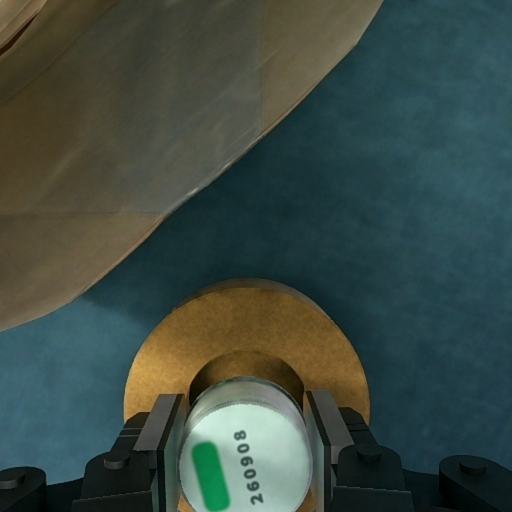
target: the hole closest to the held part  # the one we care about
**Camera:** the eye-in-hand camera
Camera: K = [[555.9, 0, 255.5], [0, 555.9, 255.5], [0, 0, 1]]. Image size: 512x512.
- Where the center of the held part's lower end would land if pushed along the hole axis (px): [245, 420]
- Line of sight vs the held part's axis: 20°
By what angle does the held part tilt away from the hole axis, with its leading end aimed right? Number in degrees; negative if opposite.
0
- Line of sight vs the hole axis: 18°
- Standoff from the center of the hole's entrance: 13 mm
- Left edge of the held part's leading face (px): [182, 436]
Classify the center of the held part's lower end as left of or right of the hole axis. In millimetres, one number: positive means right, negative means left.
0
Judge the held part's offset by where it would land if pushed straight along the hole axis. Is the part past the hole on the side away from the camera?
Yes
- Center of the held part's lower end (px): [245, 437]
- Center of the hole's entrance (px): [246, 410]
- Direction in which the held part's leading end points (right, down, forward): [-0.01, -0.04, 1.00]
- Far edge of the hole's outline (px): [245, 471]
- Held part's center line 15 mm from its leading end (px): [244, 459]
